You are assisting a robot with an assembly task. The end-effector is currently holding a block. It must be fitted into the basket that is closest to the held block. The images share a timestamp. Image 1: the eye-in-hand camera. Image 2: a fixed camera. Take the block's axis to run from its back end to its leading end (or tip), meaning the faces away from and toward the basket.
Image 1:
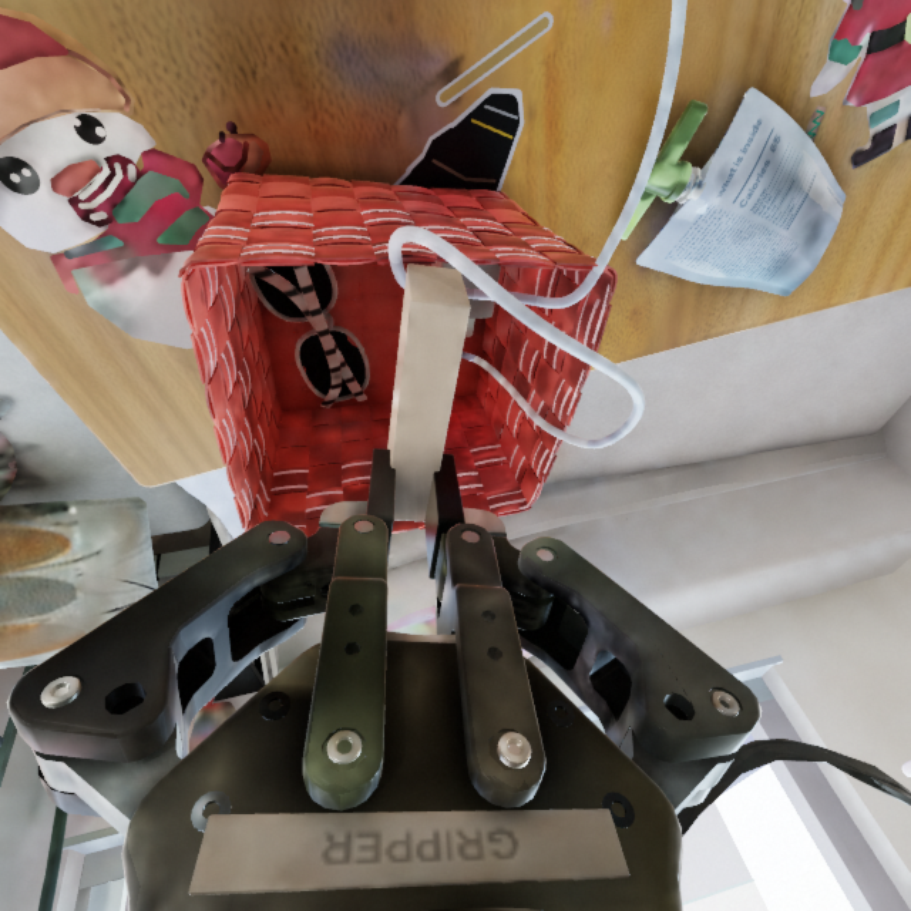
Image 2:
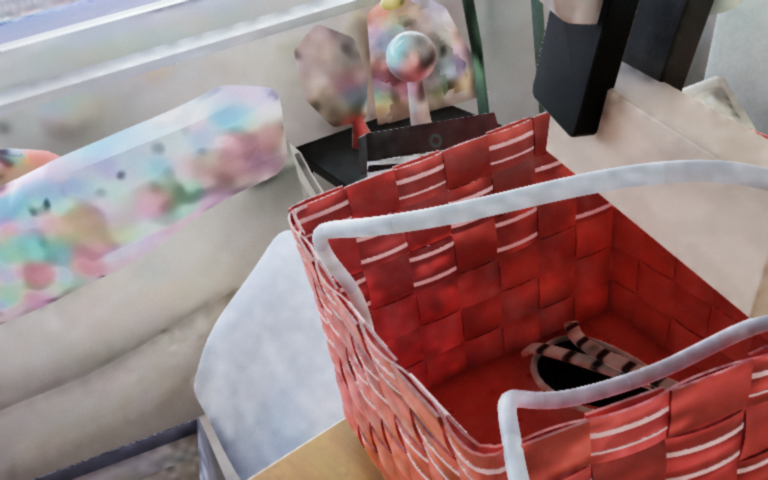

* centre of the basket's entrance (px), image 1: (407, 416)
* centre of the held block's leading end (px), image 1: (417, 382)
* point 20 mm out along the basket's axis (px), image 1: (417, 452)
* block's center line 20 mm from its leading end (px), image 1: (421, 419)
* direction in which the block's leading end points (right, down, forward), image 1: [-0.10, -0.63, 0.77]
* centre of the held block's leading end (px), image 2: (658, 215)
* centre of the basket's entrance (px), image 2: (577, 237)
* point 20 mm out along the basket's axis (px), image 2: (573, 168)
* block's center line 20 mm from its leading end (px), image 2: (676, 131)
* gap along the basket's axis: 19 mm
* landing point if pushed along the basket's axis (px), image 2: (658, 286)
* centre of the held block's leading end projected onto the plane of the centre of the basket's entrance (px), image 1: (407, 349)

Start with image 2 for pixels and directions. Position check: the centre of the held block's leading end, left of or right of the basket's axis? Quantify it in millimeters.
right, 19 mm

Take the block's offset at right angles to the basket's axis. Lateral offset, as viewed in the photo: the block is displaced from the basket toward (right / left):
Right

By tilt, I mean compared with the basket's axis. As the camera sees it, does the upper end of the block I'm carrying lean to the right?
Yes

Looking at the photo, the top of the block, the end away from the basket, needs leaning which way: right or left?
left

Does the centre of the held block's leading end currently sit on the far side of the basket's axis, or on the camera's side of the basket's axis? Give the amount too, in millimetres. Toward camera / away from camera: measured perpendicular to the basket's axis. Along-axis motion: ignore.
camera's side, 23 mm
